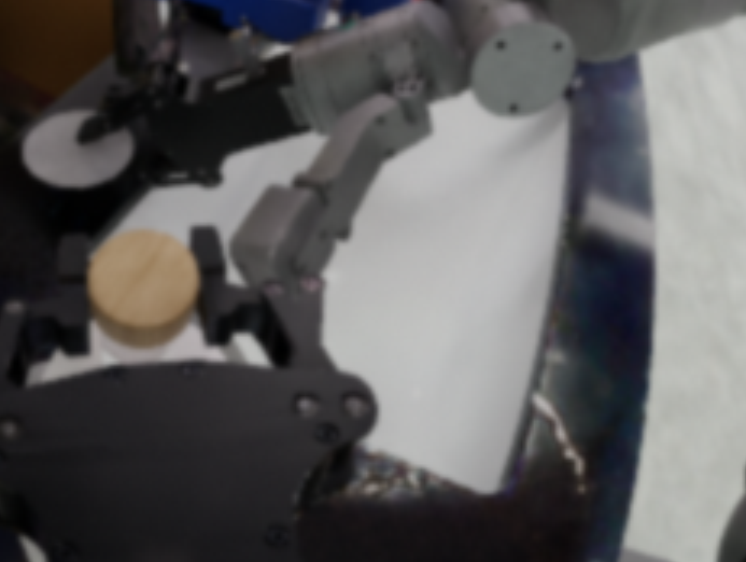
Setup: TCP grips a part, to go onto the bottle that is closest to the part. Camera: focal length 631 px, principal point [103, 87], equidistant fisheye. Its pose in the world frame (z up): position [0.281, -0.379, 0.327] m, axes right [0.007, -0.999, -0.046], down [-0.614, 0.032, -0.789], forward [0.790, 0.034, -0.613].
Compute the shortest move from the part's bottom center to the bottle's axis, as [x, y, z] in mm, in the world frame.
[3.2, 1.6, 0.0]
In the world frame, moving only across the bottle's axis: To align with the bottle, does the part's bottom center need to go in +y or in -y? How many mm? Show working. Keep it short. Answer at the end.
Move right ≈ -1.7 mm, along [-0.03, -1.00, 0.00]
Move away from the camera ≈ 3.1 mm, along [1.00, -0.03, 0.00]
y: -1.7 × -1.0 + 3.1 × -0.03 = 1.6 mm
Answer: +y, 1.6 mm
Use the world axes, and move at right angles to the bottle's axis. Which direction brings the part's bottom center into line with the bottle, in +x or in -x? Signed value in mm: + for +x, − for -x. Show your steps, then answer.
Move right ≈ -1.7 mm, along [-0.03, -1.00, 0.00]
Move away from the camera ≈ 3.1 mm, along [1.00, -0.03, 0.00]
x: -1.7 × -0.03 + 3.1 × 1.0 = 3.2 mm
Answer: 3.2
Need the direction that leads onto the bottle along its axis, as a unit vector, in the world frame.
[0.00, 0.00, -1.00]
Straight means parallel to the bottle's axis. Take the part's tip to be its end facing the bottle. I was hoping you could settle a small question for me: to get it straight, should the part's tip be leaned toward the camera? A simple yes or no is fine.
Yes
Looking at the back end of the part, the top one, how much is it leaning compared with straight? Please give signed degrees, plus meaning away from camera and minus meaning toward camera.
-9°
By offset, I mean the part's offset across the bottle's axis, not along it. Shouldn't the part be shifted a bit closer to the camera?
No
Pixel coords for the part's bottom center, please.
[142, 300]
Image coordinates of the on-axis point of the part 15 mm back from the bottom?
[143, 278]
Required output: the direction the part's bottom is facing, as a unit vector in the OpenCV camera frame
[0.05, 0.69, 0.73]
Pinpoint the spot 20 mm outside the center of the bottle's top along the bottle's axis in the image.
[137, 300]
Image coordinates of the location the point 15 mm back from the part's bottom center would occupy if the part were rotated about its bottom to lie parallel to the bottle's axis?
[142, 270]
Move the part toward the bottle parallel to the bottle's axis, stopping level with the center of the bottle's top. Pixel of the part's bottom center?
[142, 342]
